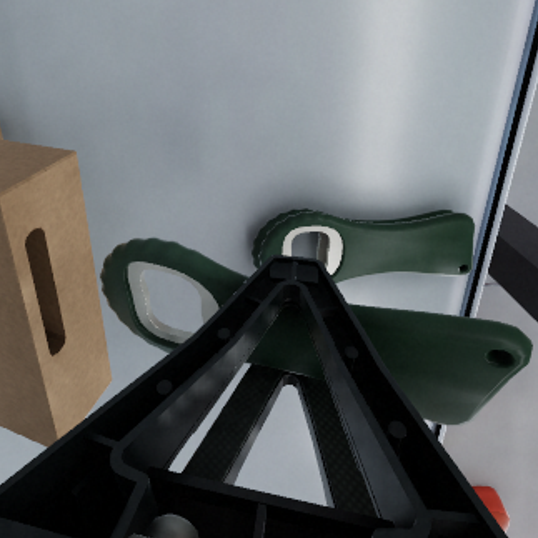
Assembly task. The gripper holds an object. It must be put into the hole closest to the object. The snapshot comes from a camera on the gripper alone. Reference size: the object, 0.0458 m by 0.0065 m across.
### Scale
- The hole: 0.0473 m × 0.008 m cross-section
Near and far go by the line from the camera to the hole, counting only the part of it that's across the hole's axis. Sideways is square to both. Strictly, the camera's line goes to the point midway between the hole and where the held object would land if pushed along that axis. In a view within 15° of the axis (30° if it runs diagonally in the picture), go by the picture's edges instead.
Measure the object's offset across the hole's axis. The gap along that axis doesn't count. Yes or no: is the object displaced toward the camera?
No

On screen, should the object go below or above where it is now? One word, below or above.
below

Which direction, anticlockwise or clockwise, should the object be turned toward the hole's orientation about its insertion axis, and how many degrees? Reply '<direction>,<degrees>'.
clockwise,8
